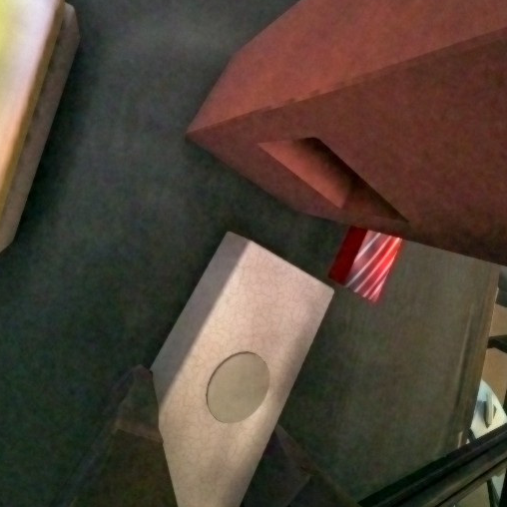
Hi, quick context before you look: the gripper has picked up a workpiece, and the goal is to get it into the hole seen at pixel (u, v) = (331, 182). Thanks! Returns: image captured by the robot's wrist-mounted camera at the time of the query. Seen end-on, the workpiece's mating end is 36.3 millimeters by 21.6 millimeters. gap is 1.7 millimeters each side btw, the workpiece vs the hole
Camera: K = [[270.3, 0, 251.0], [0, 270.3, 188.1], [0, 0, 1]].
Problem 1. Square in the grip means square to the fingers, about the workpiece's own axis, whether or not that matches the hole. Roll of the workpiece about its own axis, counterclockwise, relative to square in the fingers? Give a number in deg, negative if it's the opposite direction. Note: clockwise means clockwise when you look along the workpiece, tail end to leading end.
6

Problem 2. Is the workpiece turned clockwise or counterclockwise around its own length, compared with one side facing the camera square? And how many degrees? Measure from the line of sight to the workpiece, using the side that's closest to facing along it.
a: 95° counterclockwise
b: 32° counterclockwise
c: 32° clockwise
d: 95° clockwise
c

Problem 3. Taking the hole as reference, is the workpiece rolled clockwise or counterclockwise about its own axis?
counterclockwise

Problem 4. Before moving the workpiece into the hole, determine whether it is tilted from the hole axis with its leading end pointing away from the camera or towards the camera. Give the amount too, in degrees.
3° away

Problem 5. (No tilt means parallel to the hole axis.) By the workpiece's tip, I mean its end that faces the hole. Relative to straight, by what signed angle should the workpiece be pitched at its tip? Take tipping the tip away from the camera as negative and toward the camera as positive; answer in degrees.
+3°

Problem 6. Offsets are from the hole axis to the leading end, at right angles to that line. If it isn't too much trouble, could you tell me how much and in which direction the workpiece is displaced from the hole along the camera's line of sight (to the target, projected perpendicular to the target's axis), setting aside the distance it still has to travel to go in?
23.1 mm away from the camera

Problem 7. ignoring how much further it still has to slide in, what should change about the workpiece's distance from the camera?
make it closer

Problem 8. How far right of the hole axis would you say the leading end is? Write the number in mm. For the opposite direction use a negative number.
-3.6

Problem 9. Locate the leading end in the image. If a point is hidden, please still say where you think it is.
(279, 258)

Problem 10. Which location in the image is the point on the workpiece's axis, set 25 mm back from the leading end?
(244, 328)

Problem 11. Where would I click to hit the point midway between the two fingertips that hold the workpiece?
(196, 391)

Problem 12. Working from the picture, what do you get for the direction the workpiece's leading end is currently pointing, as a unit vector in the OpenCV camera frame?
[0.48, -0.85, 0.21]

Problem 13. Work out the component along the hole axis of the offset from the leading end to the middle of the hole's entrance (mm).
25.2

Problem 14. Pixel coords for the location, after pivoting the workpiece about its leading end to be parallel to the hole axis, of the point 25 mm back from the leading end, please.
(244, 327)

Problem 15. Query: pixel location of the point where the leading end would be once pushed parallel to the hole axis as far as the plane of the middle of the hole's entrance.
(311, 195)

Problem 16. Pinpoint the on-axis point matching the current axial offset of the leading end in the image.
(290, 265)
